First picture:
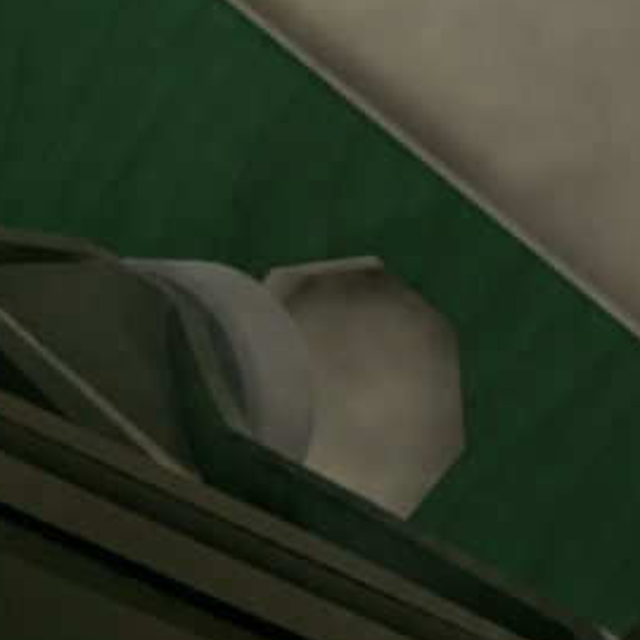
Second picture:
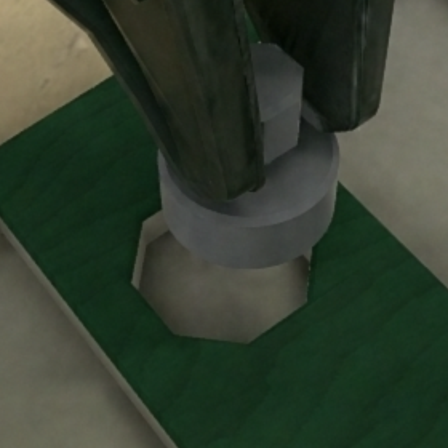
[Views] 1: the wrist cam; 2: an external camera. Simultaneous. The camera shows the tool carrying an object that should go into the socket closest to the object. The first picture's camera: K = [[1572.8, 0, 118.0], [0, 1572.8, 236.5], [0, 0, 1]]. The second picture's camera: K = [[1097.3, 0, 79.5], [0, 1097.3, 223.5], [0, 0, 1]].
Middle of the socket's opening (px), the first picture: (325, 398)
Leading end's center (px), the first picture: (199, 396)
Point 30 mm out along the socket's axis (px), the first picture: (170, 385)
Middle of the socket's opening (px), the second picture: (222, 258)
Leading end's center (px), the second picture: (247, 201)
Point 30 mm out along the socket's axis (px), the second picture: (219, 158)
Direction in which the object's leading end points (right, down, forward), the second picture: [0.12, 0.58, 0.81]
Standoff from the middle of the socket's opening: 18.5 mm
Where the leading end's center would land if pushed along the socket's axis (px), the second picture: (246, 259)
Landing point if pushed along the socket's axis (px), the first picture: (291, 403)

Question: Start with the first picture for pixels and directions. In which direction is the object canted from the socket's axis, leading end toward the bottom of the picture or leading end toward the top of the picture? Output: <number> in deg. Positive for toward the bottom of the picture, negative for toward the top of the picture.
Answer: -5

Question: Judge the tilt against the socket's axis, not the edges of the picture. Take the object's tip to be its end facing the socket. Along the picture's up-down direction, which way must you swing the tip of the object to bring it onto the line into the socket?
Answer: Downward

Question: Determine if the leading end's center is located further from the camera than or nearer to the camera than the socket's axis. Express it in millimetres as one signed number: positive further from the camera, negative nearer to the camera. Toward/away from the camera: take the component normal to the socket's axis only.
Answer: +4.0

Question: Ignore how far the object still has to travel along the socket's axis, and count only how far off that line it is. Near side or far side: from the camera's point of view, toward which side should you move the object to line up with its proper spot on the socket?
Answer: Near side
